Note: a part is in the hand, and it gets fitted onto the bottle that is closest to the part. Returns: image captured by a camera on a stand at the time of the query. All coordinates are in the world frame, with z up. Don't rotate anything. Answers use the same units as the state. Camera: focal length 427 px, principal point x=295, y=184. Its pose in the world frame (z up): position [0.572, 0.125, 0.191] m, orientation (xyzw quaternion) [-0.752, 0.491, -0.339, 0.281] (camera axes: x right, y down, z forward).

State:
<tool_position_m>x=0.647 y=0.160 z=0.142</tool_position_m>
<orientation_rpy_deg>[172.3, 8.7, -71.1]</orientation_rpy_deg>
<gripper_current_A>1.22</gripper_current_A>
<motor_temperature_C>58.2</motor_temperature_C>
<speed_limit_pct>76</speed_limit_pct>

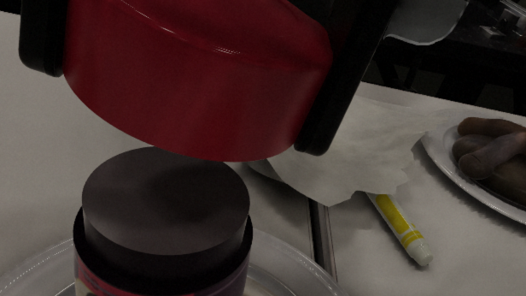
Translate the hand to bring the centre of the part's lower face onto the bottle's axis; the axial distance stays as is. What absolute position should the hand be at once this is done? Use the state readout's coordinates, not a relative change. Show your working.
Now at x=0.647 y=0.160 z=0.142
Move by x=0.001 y=0.004 z=0.000
x: 0.647 + 0.001 = 0.648
y: 0.160 + 0.004 = 0.164
z: 0.142 + 0.000 = 0.142
Final answer: x=0.648 y=0.164 z=0.142
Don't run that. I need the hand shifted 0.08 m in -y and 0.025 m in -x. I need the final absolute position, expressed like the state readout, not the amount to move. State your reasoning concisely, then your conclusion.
Now at x=0.647 y=0.160 z=0.142
Move by x=-0.025 y=-0.080 z=0.000
x: 0.647 - 0.025 = 0.622
y: 0.160 - 0.080 = 0.080
z: 0.142 + 0.000 = 0.142
Final answer: x=0.622 y=0.080 z=0.142
